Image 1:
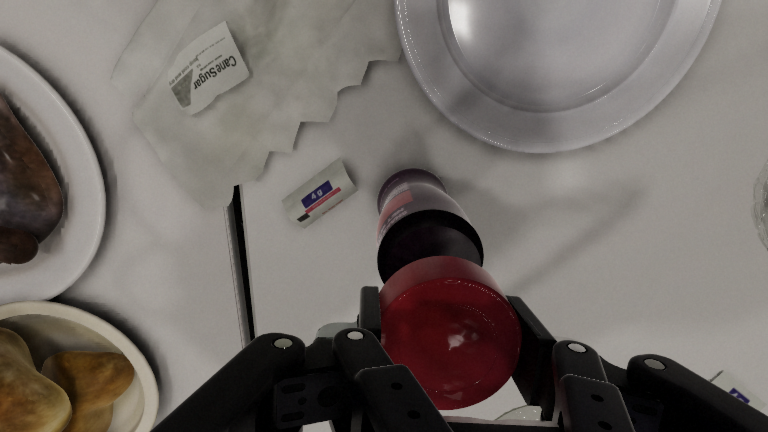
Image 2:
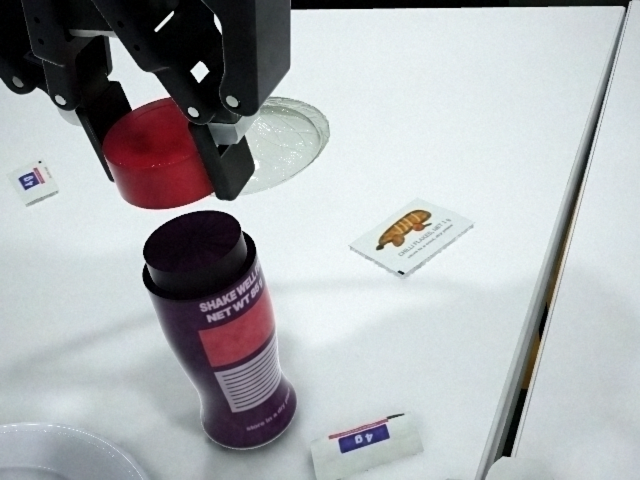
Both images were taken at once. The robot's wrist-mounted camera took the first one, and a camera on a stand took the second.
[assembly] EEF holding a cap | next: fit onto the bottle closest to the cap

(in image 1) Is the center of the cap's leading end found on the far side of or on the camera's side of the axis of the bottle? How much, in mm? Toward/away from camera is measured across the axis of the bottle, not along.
Far side, 3 mm
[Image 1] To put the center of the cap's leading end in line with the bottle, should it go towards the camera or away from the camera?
Towards
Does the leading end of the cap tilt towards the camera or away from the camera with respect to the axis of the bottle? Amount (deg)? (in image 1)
Away, 3 deg
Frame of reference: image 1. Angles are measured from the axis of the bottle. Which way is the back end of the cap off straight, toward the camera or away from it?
Toward the camera, by 3°.
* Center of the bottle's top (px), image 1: (433, 271)
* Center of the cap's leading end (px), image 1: (439, 318)
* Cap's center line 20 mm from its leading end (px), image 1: (448, 348)
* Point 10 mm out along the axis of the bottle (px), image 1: (437, 281)
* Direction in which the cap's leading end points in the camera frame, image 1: [-0.01, -0.26, 0.96]
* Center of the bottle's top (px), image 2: (191, 240)
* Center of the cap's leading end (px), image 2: (178, 170)
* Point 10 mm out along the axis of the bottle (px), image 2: (185, 220)
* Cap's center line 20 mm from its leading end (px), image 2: (163, 128)
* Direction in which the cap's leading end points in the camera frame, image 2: [0.19, 0.75, 0.63]
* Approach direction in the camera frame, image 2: [0.18, 0.79, 0.59]
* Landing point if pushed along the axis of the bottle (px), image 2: (200, 235)
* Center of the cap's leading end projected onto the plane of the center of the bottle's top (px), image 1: (428, 278)
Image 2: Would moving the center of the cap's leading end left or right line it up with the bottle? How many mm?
Left, 4 mm
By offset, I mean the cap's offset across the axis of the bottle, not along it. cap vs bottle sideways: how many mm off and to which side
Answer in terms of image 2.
4 mm, right
